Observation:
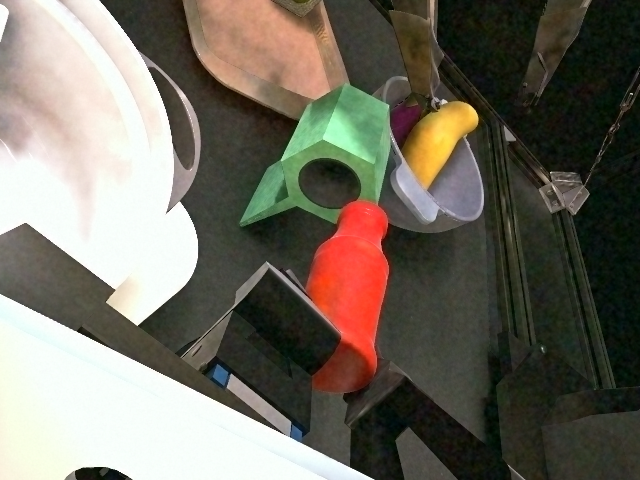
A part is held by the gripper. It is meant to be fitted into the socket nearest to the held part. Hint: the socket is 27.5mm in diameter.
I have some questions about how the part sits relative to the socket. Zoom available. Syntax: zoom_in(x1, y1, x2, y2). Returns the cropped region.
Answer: zoom_in(130, 50, 490, 410)
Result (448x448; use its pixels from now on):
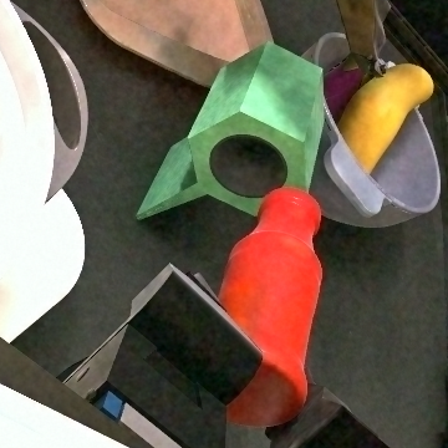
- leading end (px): [290, 211]
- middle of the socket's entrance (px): [248, 167]
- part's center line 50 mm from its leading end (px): [261, 316]
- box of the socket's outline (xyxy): [212, 136, 284, 196]
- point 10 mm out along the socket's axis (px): [242, 184]
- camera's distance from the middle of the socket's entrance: 22.6 cm
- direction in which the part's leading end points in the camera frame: [0.23, -0.63, 0.74]
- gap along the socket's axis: 19.7 mm
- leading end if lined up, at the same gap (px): [236, 202]
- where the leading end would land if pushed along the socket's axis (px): [299, 175]
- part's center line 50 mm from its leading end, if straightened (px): [262, 326]
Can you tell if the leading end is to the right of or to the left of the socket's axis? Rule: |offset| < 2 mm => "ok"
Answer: right
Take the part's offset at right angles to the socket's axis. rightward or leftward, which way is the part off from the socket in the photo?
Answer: rightward
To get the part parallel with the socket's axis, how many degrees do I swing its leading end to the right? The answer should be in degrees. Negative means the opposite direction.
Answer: -1
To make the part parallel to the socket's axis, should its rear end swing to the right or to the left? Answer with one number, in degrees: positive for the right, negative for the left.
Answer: 1
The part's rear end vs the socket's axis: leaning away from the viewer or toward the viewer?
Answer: toward
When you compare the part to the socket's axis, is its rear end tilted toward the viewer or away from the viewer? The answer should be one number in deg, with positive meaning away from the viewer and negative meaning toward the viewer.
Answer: -5
